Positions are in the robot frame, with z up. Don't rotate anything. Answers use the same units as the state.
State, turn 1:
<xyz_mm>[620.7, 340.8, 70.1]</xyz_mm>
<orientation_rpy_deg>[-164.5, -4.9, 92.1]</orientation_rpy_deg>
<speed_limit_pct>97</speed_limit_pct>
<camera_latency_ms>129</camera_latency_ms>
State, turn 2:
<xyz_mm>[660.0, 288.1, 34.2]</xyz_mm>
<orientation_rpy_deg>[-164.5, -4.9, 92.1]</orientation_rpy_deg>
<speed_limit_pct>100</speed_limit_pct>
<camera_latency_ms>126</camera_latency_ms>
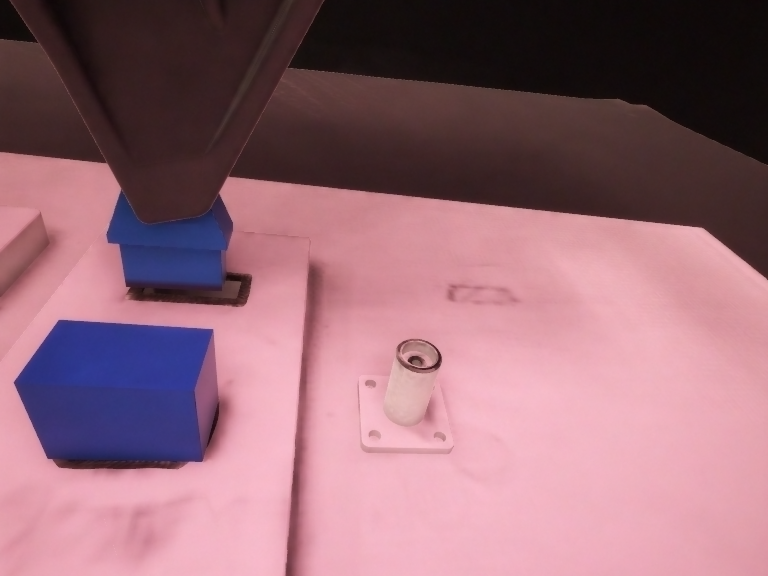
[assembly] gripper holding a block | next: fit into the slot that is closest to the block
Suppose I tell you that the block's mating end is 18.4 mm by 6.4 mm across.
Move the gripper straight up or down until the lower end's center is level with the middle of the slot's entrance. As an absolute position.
[660.0, 288.1, 31.8]

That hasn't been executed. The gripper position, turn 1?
[620.7, 340.8, 70.1]

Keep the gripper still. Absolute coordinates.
[660.0, 288.1, 34.2]
